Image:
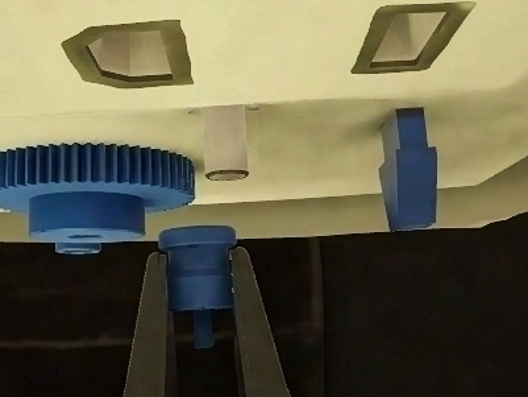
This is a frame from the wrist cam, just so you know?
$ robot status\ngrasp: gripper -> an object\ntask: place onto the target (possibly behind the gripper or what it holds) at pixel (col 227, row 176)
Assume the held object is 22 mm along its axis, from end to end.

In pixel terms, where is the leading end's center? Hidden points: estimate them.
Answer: (196, 230)
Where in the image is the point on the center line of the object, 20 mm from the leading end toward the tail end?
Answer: (202, 334)
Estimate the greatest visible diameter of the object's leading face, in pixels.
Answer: 77 px
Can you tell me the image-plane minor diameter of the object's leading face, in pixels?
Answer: 10 px
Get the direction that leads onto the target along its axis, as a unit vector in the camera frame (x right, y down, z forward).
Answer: [-0.03, -0.96, 0.28]
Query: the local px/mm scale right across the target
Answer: 5.2
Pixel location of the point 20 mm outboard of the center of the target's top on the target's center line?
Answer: (232, 282)
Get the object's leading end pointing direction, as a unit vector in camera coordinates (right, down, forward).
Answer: [-0.05, -0.95, 0.30]
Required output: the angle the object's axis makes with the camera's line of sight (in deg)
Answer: 83 degrees
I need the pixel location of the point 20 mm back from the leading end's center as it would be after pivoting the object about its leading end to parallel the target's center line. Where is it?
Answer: (200, 334)
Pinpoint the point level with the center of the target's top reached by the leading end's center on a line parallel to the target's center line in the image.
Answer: (194, 180)
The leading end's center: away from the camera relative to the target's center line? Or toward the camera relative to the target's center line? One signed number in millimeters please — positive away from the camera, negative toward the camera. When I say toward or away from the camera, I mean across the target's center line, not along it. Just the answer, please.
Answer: 1.9
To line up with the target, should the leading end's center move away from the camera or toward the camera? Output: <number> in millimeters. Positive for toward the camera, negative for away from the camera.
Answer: 1.9
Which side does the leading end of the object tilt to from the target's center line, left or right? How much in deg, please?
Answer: left, 1 degree
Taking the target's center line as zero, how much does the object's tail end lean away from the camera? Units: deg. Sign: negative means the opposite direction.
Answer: -1
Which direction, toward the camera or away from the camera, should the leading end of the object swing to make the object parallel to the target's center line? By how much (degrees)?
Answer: toward, 1 degree
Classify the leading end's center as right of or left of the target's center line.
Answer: left
